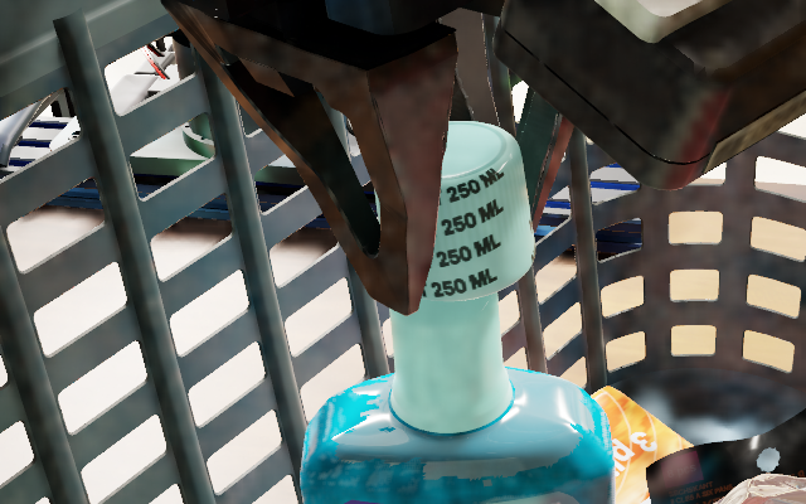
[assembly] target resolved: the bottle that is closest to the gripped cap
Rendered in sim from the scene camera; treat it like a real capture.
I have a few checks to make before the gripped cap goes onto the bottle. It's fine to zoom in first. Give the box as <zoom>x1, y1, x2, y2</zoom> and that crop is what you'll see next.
<zoom>330, 100, 590, 360</zoom>
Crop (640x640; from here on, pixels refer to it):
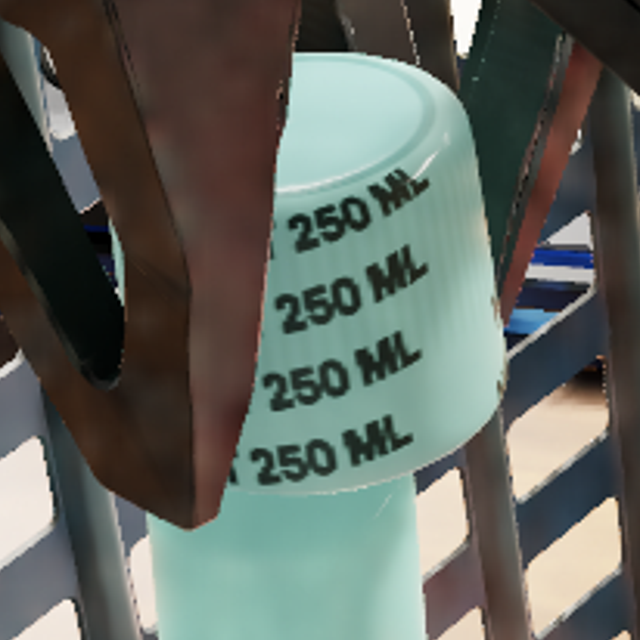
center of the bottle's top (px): [278, 469]
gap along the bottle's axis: 5.6 mm
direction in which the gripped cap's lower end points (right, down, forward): [0.14, 0.85, 0.51]
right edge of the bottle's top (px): [412, 459]
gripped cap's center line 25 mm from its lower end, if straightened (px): [304, 162]
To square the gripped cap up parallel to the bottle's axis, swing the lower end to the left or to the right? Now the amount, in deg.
left, 3 degrees
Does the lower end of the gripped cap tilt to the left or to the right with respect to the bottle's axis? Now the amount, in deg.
right, 3 degrees
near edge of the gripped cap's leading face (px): [331, 504]
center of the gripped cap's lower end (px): [323, 403]
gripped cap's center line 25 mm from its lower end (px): [288, 159]
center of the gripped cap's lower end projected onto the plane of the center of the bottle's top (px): [326, 454]
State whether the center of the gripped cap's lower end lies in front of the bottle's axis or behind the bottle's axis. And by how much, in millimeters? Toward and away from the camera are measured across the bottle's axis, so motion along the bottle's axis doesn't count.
behind, 1.8 mm
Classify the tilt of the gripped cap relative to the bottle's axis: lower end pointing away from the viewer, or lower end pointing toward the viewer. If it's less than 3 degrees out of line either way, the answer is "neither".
neither
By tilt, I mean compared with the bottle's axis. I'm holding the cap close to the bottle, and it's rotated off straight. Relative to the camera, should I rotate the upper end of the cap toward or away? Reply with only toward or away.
toward
